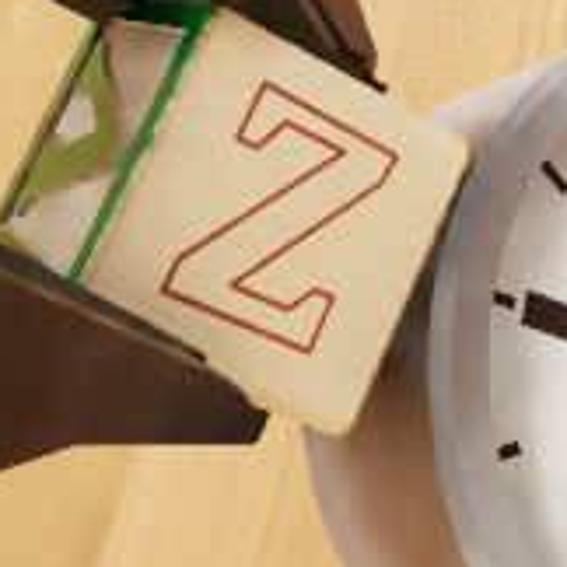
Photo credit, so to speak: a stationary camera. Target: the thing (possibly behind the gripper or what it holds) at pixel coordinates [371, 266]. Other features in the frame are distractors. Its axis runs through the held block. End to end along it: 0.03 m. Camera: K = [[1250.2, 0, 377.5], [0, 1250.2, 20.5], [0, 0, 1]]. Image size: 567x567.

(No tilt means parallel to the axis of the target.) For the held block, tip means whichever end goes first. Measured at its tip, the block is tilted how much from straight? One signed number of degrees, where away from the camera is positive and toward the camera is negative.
+10°
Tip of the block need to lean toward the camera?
Yes
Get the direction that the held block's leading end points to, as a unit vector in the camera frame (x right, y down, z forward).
[0.76, 0.45, 0.47]
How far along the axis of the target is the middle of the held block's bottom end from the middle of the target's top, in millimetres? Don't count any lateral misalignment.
3.7 mm
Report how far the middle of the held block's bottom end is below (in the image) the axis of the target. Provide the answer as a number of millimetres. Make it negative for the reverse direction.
0.2
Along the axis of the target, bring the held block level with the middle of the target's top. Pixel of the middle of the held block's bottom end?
[372, 269]
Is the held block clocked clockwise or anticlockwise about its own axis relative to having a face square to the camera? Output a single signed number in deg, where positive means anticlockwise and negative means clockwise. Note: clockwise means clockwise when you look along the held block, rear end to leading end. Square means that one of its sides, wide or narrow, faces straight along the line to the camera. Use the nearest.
0
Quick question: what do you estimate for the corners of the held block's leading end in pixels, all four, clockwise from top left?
[332, 109], [480, 144], [350, 445], [221, 353]
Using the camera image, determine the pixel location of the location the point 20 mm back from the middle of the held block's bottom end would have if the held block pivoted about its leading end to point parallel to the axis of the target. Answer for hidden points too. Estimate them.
[159, 187]
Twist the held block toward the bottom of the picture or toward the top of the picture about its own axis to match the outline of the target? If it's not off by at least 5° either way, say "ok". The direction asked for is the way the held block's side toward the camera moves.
Up
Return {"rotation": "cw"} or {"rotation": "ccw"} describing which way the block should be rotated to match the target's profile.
{"rotation": "ccw"}
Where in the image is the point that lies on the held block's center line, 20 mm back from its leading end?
[175, 180]
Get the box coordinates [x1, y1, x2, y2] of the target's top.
[288, 162, 468, 354]
